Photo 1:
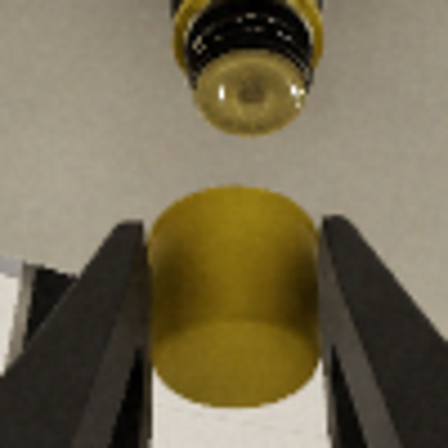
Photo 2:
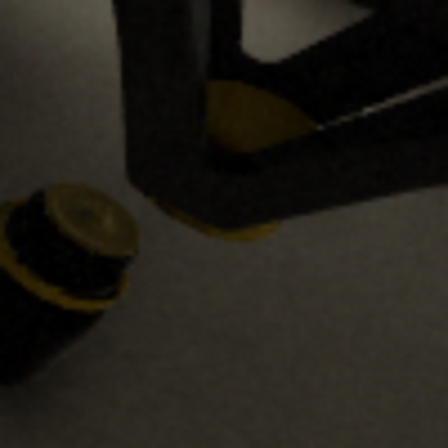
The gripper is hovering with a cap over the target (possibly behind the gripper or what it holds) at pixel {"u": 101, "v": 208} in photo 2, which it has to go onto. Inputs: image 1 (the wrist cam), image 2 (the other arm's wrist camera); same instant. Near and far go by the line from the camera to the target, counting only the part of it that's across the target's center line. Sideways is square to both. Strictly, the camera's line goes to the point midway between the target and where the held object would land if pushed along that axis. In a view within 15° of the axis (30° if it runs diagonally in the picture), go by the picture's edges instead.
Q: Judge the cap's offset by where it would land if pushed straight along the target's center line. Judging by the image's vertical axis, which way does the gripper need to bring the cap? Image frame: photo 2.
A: Up
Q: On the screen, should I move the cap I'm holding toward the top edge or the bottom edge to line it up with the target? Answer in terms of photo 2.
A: top
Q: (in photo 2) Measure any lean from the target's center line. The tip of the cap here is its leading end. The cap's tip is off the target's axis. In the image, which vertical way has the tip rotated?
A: Down
